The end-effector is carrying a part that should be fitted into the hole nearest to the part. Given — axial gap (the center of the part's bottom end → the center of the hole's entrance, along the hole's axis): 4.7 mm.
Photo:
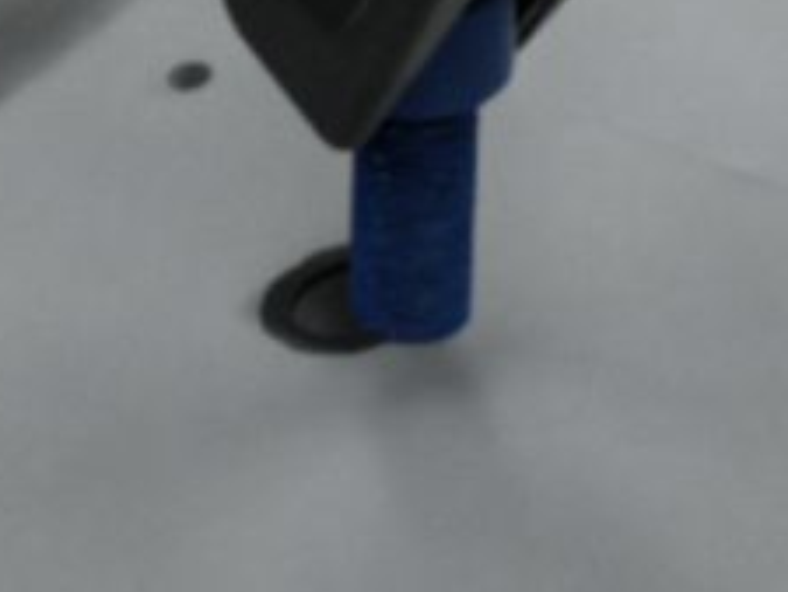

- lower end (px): (410, 308)
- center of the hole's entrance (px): (354, 296)
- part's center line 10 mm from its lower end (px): (408, 189)
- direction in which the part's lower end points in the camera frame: [0.03, 0.79, 0.62]
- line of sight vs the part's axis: 51°
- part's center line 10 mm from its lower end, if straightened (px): (382, 186)
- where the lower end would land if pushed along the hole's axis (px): (423, 365)
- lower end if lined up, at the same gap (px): (341, 240)

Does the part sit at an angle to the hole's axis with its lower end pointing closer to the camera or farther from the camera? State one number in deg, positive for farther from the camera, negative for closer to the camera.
4

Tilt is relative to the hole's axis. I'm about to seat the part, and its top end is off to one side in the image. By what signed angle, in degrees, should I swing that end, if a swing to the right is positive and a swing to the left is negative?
-9°

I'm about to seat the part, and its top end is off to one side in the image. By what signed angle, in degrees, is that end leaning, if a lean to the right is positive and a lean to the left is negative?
9°

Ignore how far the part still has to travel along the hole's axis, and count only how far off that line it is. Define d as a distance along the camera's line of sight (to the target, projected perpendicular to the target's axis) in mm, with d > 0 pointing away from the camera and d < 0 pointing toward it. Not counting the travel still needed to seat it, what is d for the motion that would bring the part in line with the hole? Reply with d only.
10
